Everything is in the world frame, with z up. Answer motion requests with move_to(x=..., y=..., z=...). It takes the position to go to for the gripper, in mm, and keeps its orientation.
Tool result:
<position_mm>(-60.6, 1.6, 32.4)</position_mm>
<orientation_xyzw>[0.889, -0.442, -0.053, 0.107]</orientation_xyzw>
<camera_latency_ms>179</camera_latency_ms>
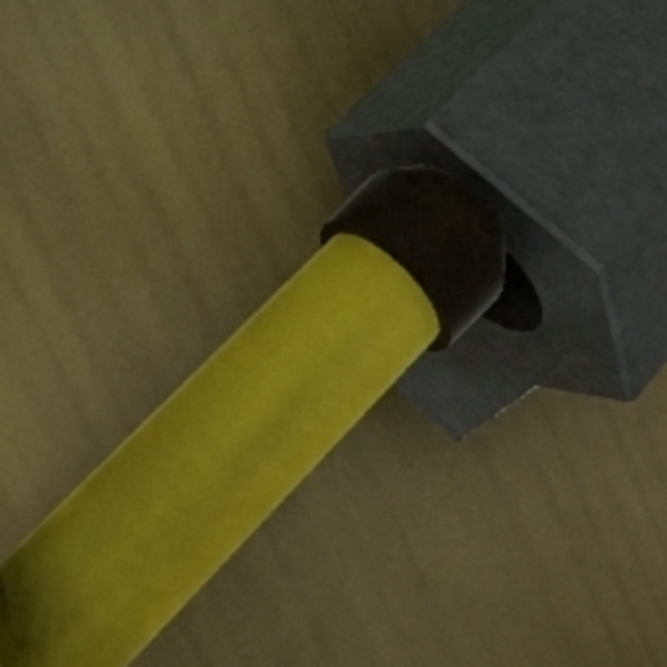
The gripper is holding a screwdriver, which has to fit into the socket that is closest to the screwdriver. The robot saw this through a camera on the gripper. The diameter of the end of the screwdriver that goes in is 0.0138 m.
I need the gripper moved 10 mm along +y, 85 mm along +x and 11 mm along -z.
move_to(x=24.4, y=11.6, z=21.4)
